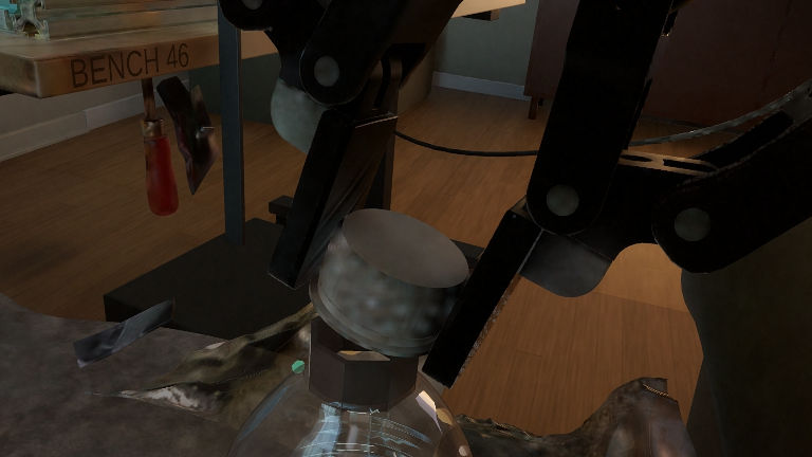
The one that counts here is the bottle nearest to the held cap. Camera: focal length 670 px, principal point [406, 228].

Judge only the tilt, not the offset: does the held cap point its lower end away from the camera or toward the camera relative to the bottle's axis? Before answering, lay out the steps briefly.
Lower end at [379, 306]
10 mm back along its center line: [396, 268]
If it were straight, that would be at [383, 264]
The difference has a component of 1.5 px toward the camera
At about 2.29 px/mm, that's 1.5 / 2.29 = 0.7 mm
Its upper end leans asin(0.7 / 10) = 4° that way, so its lower end points away from the camera
=> Away
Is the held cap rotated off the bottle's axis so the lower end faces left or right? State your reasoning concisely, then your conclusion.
Lower end at [379, 306]
10 mm back along its center line: [396, 268]
If it were straight, that would be at [383, 264]
The difference has a component of 13.2 px right
At about 4.97 px/mm, that's 13.2 / 4.97 = 2.7 mm
Its upper end leans asin(2.7 / 10) = 16° that way, so its lower end points left
=> Left
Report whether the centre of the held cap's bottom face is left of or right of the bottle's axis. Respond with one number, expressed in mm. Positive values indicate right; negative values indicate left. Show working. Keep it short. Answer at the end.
Lower end at [379, 306], bottle at [364, 332]
Gap along the axis ≈ 7.0 mm
Pushed straight on, it lands at [376, 335]
Its miss has a component of 12.1 px right
Scale that way ≈ 4.71 px/mm
Offset = 12.1 / 4.71 = 2.6 mm
=> 2.6
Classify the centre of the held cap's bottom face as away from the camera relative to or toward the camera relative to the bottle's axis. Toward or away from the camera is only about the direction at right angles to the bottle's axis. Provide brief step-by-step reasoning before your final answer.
Lower end at [379, 306], bottle at [364, 332]
Gap along the axis ≈ 7.0 mm
Pushed straight on, it lands at [376, 335]
Its miss has a component of 1.9 px toward the camera
Scale that way ≈ 2.61 px/mm
Offset = 1.9 / 2.61 = 0.7 mm
=> Toward
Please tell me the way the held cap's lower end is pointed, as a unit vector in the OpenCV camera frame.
[-0.36, 0.82, 0.44]
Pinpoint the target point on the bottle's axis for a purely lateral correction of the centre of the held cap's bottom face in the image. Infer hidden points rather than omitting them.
[367, 303]
